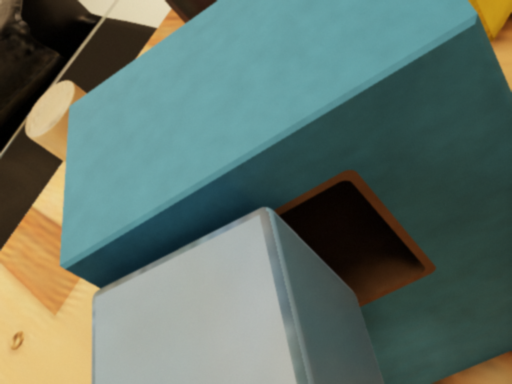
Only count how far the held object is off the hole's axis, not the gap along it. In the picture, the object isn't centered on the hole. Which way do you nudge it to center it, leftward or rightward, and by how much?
Rightward, 12 mm
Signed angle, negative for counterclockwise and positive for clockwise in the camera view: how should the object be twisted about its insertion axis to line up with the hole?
-2.8°
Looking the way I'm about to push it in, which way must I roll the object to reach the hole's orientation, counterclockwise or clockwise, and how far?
Counterclockwise, 2.8°.
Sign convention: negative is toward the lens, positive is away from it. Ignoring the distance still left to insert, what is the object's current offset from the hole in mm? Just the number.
-5
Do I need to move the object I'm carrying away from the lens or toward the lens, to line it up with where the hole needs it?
I need to move it away from the lens.
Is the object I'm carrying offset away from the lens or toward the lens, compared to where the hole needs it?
It's offset toward the lens.
